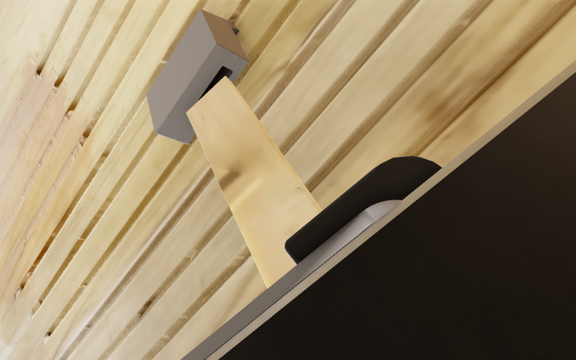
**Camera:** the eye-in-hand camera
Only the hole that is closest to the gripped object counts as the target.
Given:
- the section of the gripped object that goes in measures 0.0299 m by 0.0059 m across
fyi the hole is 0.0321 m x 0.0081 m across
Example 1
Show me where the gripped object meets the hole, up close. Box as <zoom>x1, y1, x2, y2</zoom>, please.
<zoom>50, 0, 360, 310</zoom>
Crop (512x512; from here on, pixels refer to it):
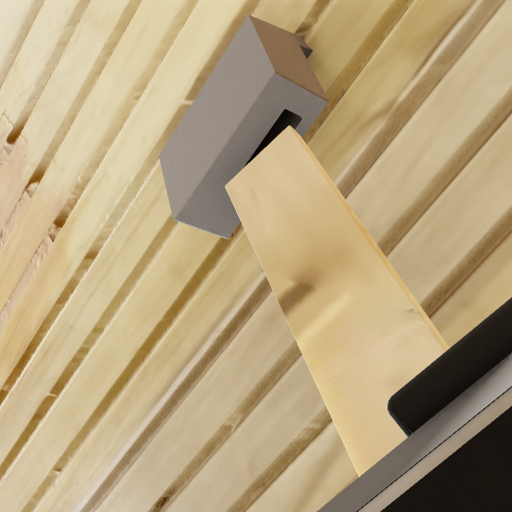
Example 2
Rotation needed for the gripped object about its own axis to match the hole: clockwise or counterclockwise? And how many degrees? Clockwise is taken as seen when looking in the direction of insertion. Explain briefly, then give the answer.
Across its leading end, its midline runs from [230, 191] to [294, 129]
Matched to the hole, that would run from [239, 197] to [285, 122]
So it's rolled about 15° clockwise
=> 15° counterclockwise
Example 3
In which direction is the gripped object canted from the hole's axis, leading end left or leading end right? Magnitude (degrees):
5° left
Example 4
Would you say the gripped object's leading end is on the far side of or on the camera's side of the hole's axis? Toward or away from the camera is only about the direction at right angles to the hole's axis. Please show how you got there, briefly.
Leading end at [262, 160], hole at [269, 147]
Gap along the axis ≈ 23.9 mm
Pushed straight in, it lands at [247, 121]
Its miss has a component of 31.7 px towards the camera
Scale that way ≈ 2.37 px/mm
Offset = 31.7 / 2.37 = 13.4 mm
=> Camera's side
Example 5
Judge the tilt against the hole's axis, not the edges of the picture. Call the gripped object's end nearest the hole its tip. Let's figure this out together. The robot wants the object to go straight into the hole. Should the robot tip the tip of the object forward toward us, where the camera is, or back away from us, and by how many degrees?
Forward toward us, 7 degrees.
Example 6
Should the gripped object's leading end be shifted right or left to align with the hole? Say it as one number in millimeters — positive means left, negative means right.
-4.2
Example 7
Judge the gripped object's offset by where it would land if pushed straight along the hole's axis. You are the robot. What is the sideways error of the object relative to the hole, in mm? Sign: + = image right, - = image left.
-4.2 mm
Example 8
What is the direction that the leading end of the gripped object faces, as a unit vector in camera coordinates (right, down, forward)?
[-0.38, -0.58, 0.72]
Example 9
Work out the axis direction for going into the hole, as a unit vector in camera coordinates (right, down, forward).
[-0.33, -0.69, 0.64]
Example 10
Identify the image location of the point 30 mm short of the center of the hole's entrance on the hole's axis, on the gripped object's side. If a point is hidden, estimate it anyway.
[289, 196]
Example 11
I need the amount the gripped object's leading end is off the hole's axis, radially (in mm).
14.0
